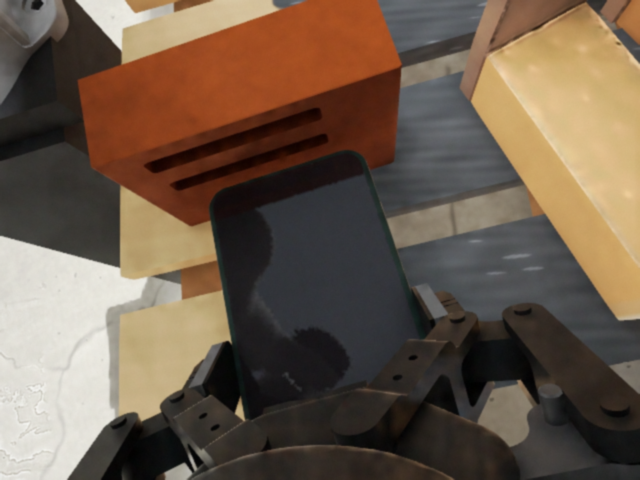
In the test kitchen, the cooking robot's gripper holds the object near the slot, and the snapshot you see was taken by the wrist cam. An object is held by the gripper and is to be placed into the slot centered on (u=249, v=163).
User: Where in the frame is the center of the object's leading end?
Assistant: (284,172)

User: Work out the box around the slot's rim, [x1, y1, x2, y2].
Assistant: [167, 132, 329, 191]

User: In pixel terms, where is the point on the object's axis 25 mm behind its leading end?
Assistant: (295,215)

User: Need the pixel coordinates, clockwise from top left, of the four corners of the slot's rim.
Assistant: (167,184), (326,132), (329,142), (177,191)

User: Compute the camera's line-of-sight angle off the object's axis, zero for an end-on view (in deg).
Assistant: 59

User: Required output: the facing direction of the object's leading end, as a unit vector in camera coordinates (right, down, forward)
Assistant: [-0.24, -0.90, 0.37]

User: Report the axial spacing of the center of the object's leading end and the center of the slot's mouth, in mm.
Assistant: 9

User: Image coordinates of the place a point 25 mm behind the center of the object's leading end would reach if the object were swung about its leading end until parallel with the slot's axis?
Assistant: (296,218)

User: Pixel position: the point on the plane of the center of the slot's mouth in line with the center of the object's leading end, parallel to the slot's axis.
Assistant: (279,156)

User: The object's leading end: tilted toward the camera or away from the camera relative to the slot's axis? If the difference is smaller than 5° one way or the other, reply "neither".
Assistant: away

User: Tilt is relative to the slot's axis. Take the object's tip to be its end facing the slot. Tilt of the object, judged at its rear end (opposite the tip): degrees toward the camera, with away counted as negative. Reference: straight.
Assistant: 7°

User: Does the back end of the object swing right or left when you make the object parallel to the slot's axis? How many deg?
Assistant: 1° right

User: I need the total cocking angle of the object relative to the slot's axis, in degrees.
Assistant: 7

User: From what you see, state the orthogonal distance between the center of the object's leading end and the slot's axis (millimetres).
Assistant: 16
